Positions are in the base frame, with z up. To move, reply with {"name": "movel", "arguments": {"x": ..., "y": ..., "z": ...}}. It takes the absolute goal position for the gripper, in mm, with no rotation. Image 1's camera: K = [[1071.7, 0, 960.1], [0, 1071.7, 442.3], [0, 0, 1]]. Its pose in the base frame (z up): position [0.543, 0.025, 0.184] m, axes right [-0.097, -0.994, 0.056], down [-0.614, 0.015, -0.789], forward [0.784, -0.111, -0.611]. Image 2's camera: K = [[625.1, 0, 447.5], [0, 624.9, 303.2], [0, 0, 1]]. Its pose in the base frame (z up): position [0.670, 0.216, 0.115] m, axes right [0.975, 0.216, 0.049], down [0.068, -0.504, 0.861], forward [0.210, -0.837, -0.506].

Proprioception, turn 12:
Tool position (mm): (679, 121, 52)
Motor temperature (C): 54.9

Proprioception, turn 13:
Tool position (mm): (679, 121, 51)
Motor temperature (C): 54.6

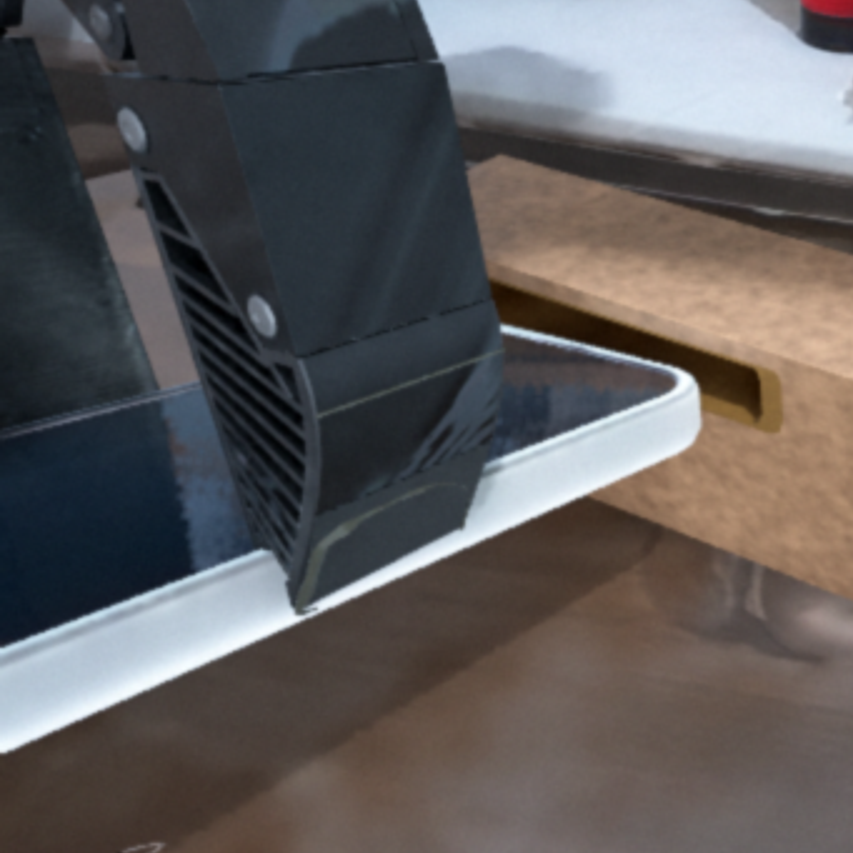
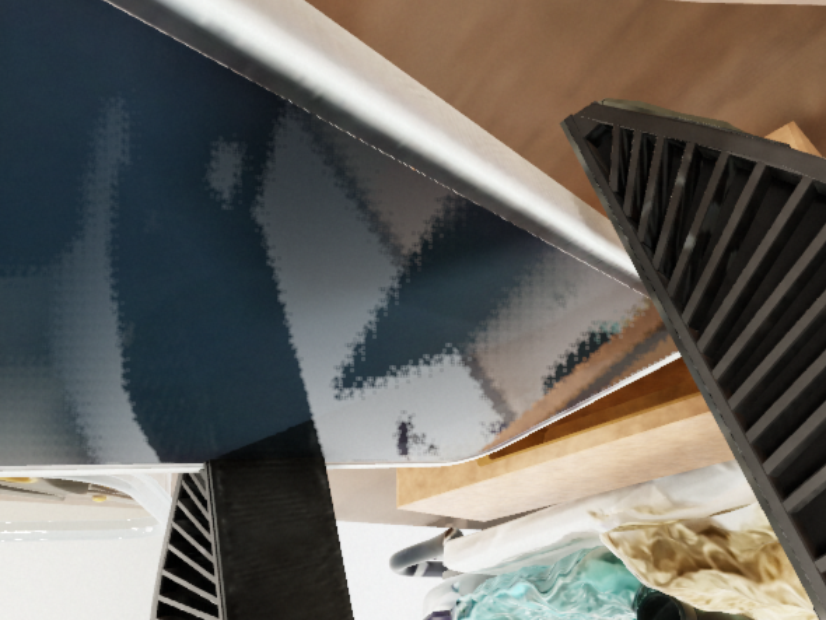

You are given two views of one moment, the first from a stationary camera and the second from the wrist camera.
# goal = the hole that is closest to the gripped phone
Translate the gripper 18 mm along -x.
{"name": "movel", "arguments": {"x": 661, "y": 121, "z": 51}}

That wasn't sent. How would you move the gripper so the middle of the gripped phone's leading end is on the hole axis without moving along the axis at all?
{"name": "movel", "arguments": {"x": 680, "y": 124, "z": 53}}
